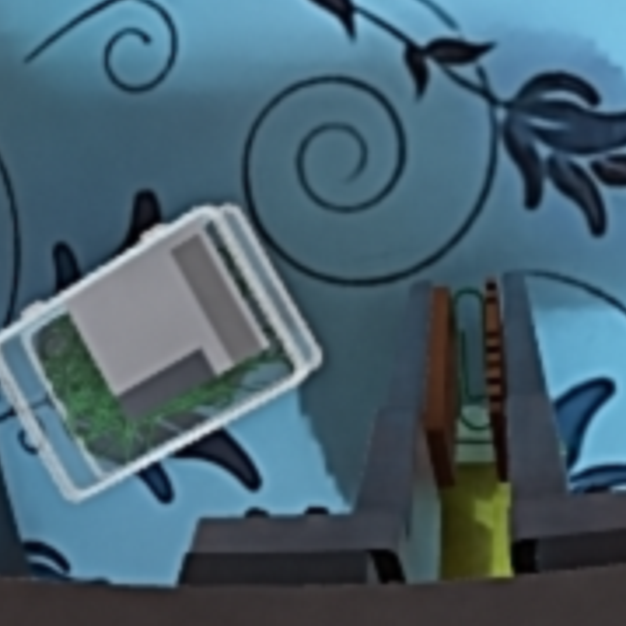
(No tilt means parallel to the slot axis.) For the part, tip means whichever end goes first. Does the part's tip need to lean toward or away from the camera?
It needs to lean toward the camera.
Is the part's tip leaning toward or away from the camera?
It's leaning away from the camera.
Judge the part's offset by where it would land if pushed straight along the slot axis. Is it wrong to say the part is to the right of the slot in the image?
No
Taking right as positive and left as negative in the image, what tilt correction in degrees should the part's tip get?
-3°
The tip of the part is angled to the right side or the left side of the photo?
It is angled to the right side.
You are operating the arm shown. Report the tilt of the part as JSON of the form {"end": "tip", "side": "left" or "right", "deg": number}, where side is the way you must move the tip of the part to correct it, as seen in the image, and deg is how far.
{"end": "tip", "side": "left", "deg": 3}
